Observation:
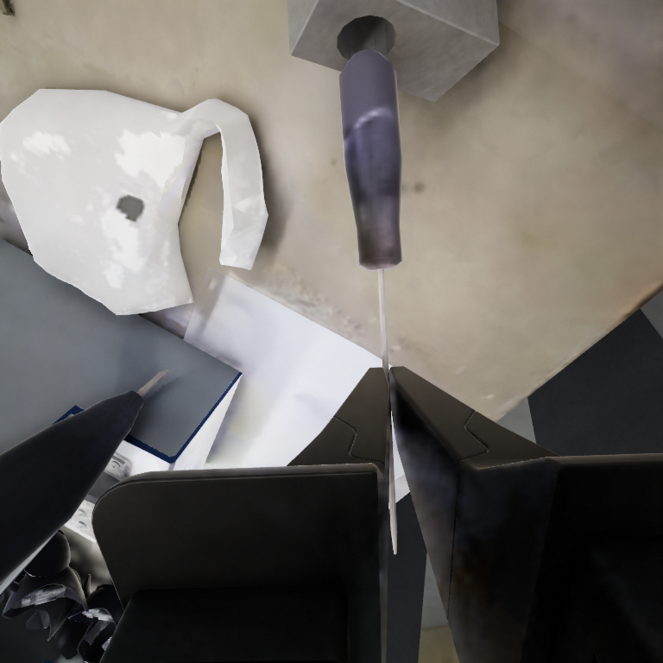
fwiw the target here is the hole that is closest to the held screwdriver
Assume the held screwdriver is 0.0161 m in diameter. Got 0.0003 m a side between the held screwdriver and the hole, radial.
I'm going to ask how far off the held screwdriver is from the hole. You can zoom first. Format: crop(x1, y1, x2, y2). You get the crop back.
crop(220, 0, 600, 380)
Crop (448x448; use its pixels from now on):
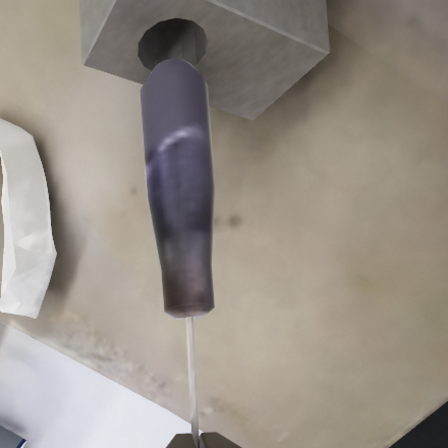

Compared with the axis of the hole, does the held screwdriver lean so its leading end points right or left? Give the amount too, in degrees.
left, 1 deg

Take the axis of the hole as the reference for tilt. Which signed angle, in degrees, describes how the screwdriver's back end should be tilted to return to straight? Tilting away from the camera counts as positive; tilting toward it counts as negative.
-3°

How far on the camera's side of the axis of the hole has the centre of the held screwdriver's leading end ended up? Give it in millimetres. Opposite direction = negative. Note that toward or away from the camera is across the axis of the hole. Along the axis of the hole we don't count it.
0.3

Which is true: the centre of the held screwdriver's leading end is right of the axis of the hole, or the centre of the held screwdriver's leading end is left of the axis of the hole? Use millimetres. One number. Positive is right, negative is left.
-0.4
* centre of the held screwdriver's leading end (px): [171, 72]
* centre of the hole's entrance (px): [172, 48]
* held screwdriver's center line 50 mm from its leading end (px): [186, 284]
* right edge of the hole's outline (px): [208, 43]
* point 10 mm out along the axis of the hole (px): [174, 88]
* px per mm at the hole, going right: 4.3
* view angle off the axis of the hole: 50 deg
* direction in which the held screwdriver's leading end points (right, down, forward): [-0.07, -1.00, 0.01]
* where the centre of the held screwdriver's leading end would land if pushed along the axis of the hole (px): [170, 47]
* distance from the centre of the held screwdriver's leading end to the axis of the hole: 0.5 mm
